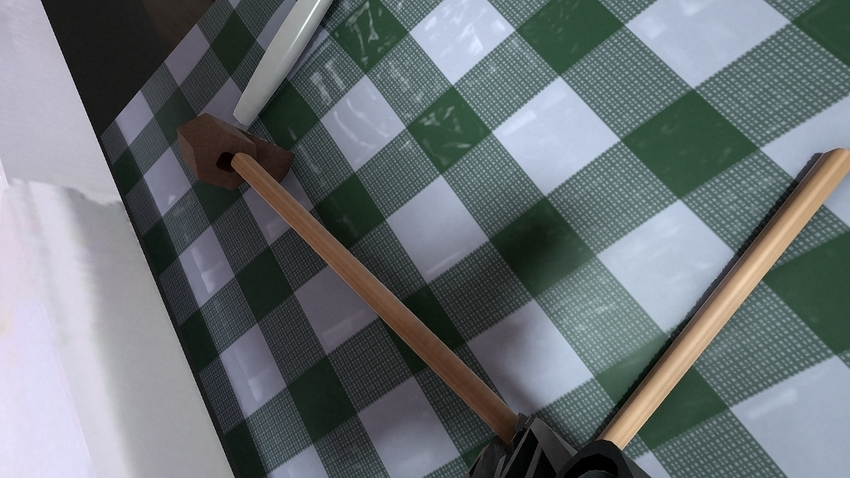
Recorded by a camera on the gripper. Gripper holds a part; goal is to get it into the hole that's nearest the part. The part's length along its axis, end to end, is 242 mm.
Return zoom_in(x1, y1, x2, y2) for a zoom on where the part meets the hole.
zoom_in(200, 120, 300, 220)
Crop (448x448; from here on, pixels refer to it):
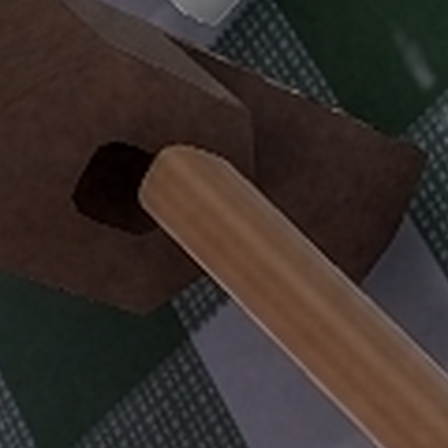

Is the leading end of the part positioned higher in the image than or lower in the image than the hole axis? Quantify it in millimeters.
Higher, 1.5 mm

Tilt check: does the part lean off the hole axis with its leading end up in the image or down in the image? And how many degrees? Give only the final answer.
Up, 15°

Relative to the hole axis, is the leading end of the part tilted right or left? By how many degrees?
Left, 6°

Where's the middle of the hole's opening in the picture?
(127, 189)

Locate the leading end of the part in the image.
(177, 175)

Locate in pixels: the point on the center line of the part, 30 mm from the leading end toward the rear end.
(413, 409)

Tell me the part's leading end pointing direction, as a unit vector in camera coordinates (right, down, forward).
[-0.73, -0.63, 0.28]

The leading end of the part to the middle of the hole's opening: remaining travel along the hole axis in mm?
3.7 mm

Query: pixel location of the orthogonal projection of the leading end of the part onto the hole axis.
(144, 207)

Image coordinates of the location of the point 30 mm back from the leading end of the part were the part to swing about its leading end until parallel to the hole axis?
(346, 345)
